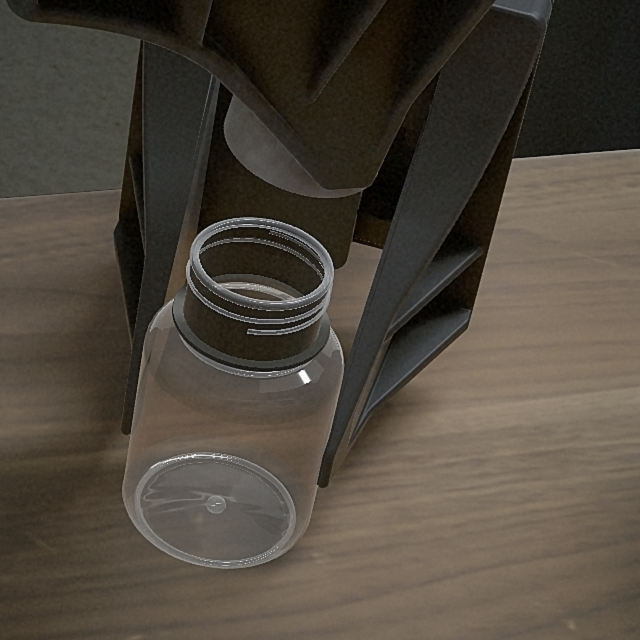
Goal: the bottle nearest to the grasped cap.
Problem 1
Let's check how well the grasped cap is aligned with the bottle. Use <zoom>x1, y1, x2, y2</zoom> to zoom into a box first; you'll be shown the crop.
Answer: <zoom>160, 50, 490, 380</zoom>
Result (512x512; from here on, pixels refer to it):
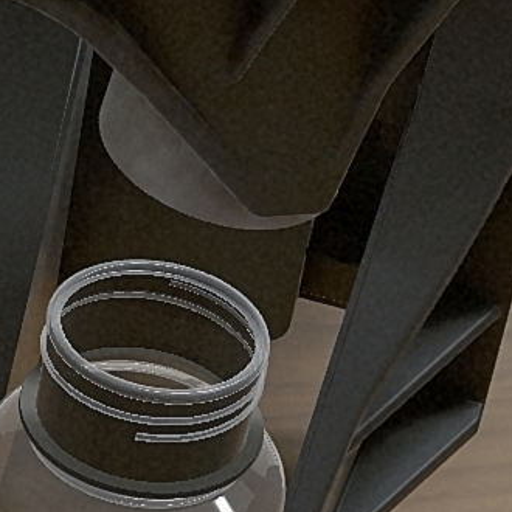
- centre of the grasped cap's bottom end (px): [220, 148]
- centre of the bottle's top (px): [159, 324]
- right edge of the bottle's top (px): [271, 346]
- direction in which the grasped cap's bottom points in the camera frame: [-0.28, 0.73, 0.63]
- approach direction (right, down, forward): [-0.17, 0.78, 0.60]
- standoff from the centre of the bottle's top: 15.8 mm
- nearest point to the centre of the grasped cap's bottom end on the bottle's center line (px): [177, 236]
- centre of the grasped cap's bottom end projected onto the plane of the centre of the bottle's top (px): [202, 234]
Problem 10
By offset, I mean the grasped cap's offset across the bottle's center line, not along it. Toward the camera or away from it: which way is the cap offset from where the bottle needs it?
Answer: Away
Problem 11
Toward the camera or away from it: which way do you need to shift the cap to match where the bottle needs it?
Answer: Toward
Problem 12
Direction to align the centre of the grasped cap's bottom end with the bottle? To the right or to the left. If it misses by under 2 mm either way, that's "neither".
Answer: left
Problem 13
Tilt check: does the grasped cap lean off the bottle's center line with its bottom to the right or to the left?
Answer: left
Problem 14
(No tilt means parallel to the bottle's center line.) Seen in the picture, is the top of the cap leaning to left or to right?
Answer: right
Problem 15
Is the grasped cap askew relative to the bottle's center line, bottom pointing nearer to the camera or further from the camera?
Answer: further
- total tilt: 7°
